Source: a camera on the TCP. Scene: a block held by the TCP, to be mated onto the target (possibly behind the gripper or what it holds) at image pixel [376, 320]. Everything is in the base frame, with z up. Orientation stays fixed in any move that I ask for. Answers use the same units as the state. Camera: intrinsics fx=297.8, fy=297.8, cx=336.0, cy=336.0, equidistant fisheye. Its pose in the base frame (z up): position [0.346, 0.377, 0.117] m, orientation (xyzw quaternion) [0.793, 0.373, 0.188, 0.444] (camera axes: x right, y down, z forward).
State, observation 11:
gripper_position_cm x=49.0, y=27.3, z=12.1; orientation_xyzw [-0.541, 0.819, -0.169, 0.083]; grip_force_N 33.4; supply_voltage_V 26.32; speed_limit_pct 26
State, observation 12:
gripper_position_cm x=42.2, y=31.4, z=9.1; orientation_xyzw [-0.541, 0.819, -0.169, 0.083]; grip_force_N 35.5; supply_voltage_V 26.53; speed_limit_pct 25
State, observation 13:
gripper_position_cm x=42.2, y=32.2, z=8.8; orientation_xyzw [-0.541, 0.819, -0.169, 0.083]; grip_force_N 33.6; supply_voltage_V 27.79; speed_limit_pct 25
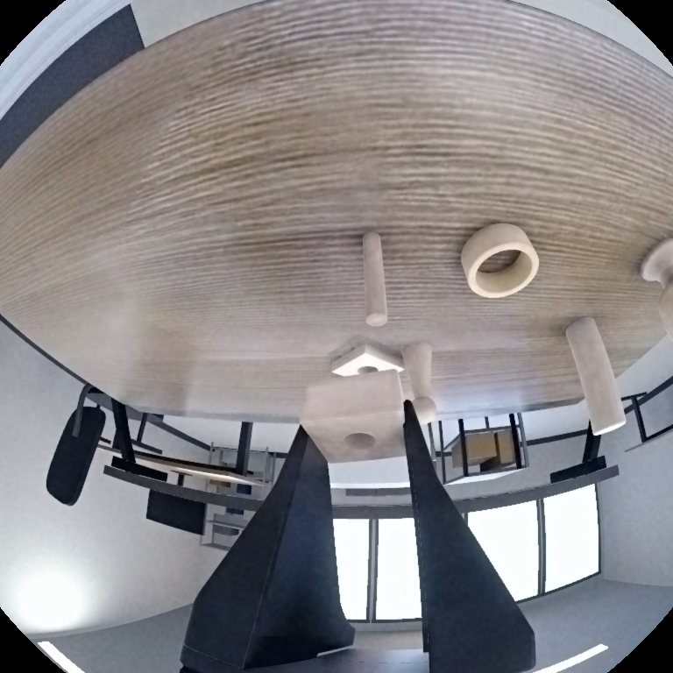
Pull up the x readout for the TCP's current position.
42.2 cm

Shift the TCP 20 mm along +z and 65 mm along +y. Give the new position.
x=42.2, y=38.7, z=10.8

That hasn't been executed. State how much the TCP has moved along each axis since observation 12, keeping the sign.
x=0.0, y=0.8, z=-0.3

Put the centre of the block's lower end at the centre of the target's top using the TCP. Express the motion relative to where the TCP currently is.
x=0.2, y=0.7, z=-3.2
